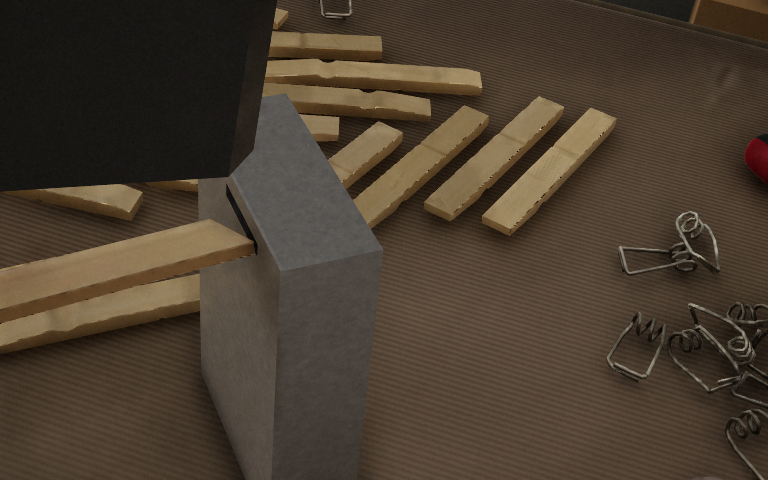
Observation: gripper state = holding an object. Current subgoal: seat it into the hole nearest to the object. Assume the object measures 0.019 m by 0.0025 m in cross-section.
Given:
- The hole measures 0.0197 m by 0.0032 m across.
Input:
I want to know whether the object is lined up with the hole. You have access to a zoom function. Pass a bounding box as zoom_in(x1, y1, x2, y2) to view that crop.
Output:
zoom_in(0, 0, 450, 450)
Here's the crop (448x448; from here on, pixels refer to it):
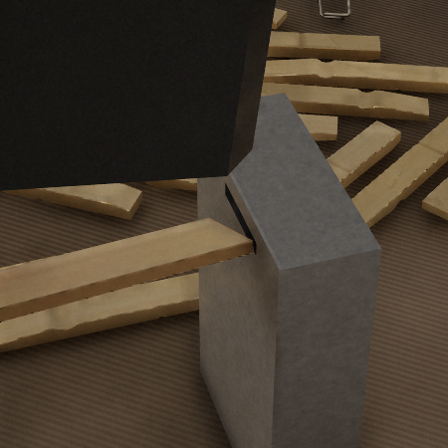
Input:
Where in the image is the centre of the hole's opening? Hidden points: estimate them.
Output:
(240, 218)
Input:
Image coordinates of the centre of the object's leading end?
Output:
(230, 234)
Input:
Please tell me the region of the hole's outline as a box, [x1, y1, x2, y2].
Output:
[225, 182, 256, 255]
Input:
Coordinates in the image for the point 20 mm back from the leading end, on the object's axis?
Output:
(133, 260)
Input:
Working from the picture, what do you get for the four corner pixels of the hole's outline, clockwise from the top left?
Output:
(225, 182), (256, 243), (256, 255), (225, 194)
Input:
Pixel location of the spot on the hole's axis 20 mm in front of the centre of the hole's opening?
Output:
(139, 237)
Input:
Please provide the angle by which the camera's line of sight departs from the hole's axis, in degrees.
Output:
76
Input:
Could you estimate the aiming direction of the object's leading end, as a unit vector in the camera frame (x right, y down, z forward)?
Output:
[0.83, -0.24, 0.51]
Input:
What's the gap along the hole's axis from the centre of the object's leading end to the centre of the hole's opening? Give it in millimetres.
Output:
3.1 mm
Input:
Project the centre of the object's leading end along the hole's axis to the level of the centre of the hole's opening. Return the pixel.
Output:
(246, 231)
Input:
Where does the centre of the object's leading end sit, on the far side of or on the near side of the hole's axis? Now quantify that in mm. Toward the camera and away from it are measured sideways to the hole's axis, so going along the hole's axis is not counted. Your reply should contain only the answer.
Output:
2.5 mm to the near side
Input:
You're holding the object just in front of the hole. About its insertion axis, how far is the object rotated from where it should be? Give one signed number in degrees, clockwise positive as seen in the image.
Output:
-23°
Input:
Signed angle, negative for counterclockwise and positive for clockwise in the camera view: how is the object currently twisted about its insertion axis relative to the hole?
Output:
-23°
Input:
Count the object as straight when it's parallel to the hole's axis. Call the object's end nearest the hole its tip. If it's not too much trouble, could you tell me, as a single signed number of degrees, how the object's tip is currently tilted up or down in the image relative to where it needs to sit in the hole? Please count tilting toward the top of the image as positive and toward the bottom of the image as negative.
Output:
+3°
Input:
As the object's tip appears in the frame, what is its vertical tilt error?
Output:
Tip tilted up
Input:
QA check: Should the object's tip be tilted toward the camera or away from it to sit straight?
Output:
The tip should be tilted 10° toward the camera.
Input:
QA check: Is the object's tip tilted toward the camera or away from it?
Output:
The tip is tilted 10° away from the camera.
